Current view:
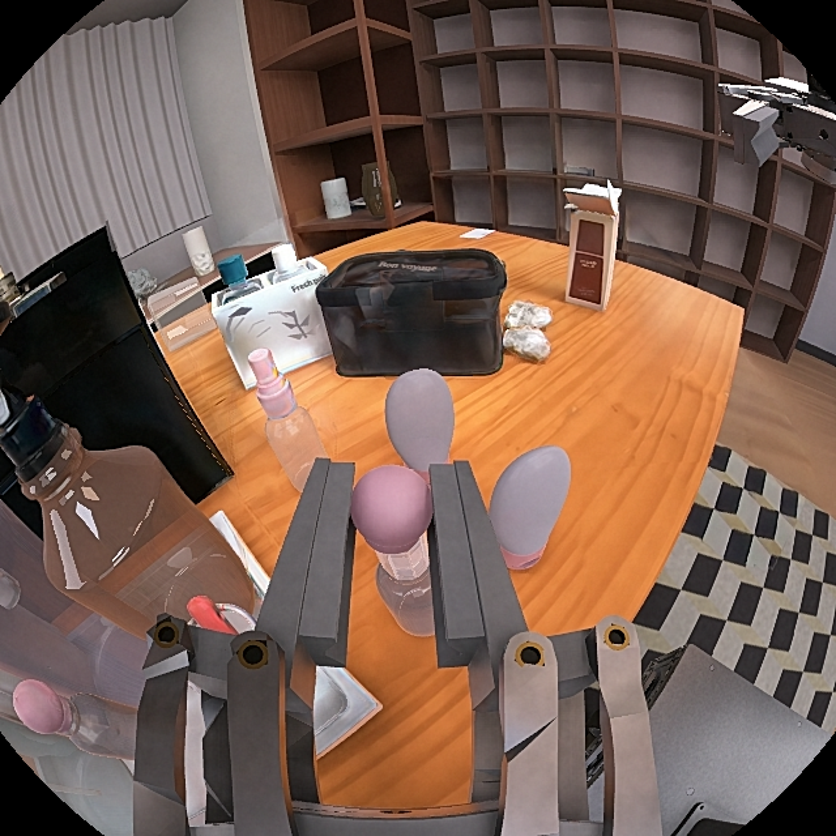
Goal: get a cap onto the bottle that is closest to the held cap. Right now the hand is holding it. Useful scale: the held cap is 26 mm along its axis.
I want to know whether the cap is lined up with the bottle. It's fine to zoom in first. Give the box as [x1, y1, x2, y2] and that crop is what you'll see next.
[310, 470, 450, 610]
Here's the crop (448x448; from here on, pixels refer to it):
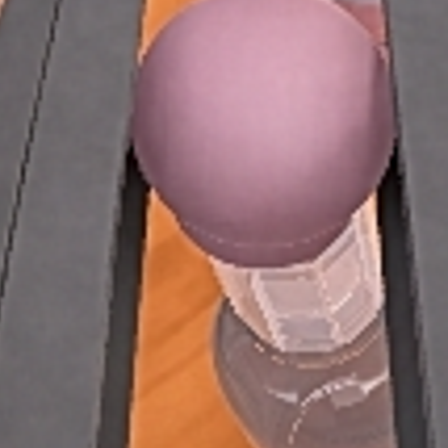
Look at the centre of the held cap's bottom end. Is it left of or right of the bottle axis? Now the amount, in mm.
Left, 1.6 mm
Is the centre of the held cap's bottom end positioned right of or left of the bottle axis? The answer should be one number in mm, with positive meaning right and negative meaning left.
-1.6
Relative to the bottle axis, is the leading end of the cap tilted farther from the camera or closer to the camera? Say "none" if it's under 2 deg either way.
none
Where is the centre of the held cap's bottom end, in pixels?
(262, 190)
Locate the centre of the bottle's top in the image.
(282, 202)
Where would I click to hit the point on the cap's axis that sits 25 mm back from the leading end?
(264, 32)
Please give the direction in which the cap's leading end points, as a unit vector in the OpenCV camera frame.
[-0.06, 0.78, 0.62]
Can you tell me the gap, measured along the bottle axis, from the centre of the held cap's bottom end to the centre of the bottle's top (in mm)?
2.7 mm
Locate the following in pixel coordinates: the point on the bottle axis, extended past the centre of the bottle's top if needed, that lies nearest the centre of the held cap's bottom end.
(278, 189)
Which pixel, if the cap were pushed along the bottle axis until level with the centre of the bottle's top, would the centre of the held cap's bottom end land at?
(266, 203)
